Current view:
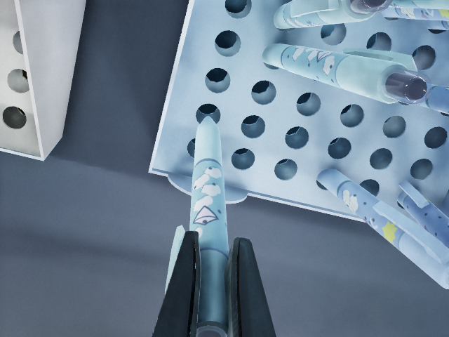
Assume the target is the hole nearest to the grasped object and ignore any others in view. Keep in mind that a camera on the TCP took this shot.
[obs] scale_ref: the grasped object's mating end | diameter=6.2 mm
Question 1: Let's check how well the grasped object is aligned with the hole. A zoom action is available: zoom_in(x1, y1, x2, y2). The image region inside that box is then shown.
zoom_in(150, 60, 250, 160)
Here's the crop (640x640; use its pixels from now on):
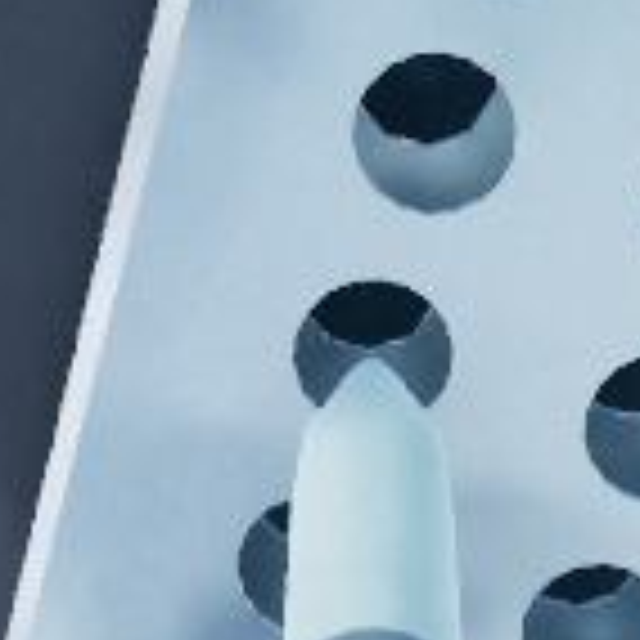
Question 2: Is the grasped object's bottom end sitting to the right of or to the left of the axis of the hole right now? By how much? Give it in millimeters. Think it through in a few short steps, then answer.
Leading end at [371, 373], hole at [373, 356]
Gap along the axis ≈ 11.1 mm
Pushed straight in, it lands at [372, 330]
Its miss has a component of 1.3 px left
Scale that way ≈ 13.73 px/mm
Offset = 1.3 / 13.73 = 0.1 mm
Final answer: Left, 0.1 mm
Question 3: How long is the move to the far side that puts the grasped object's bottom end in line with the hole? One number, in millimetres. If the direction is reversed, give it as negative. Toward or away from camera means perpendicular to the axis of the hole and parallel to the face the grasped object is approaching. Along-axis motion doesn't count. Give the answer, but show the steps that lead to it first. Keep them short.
Leading end at [371, 373], hole at [373, 356]
Gap along the axis ≈ 11.1 mm
Pushed straight in, it lands at [372, 330]
Its miss has a component of 26.4 px to the near side
Scale that way ≈ 13.17 px/mm
Offset = 26.4 / 13.17 = 2.0 mm
Final answer: +2.0
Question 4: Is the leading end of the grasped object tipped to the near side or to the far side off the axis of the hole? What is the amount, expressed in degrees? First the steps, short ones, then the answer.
Leading end at [371, 373]
30 mm back along its center line: [371, 557]
If it were straight, that would be at [371, 513]
The difference has a component of 44.3 px to the far side
At about 15.32 px/mm, that's 44.3 / 15.32 = 2.9 mm
Its back end leans asin(2.9 / 30) = 6° that way, so its leading end points to the near side
Final answer: Near side, 6°
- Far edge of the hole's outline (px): [373, 433]
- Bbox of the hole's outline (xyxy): [292, 279, 453, 431]
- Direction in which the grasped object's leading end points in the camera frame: [-0.03, -0.47, 0.88]
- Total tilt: 6°
